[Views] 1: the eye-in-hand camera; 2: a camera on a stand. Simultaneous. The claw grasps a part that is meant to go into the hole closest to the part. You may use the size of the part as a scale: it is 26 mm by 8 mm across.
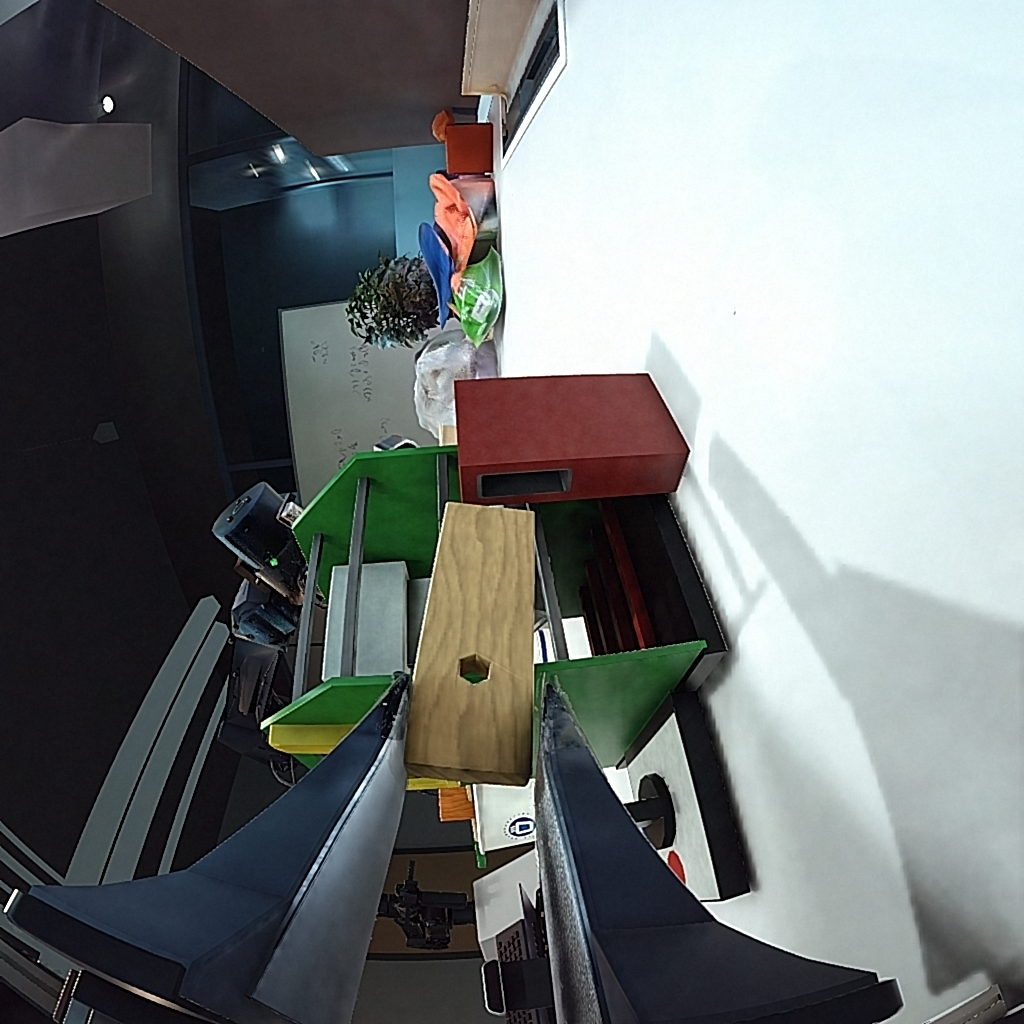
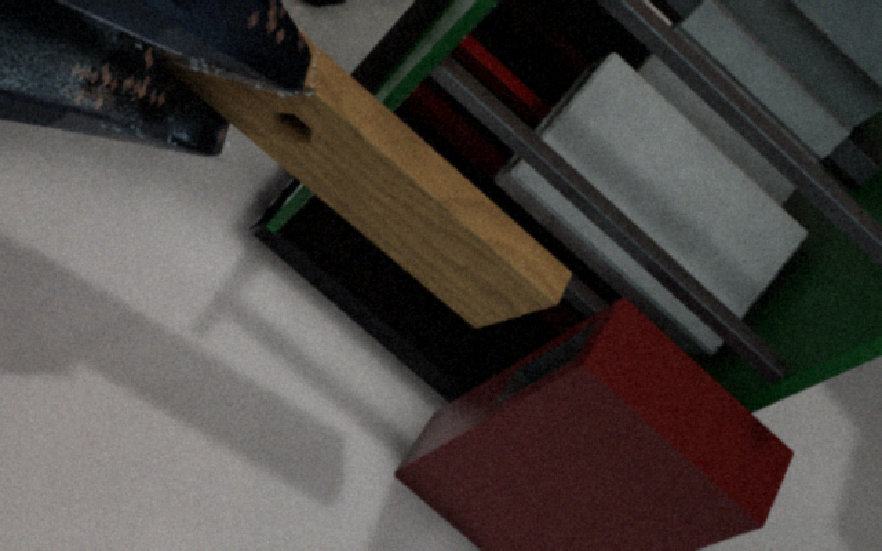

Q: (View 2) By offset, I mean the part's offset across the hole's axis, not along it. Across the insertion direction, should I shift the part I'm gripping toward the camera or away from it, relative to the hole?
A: I should shift it away from the camera.

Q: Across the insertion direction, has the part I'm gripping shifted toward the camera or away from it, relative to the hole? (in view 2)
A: It has shifted toward the camera.

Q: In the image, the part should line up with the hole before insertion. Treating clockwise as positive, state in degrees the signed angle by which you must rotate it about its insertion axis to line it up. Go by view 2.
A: -6°

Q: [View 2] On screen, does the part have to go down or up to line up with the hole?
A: Down

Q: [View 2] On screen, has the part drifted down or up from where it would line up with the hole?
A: Up

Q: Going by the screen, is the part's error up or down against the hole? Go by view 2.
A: The error is up on the screen.

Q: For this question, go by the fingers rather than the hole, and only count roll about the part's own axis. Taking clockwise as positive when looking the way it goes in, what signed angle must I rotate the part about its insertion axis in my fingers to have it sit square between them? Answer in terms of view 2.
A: -5°

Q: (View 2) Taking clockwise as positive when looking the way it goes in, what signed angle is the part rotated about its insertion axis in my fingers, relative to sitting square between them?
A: 5°

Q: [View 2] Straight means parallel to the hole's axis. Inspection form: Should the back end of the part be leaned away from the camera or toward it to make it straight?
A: The back end should be leaned 12° away from the camera.
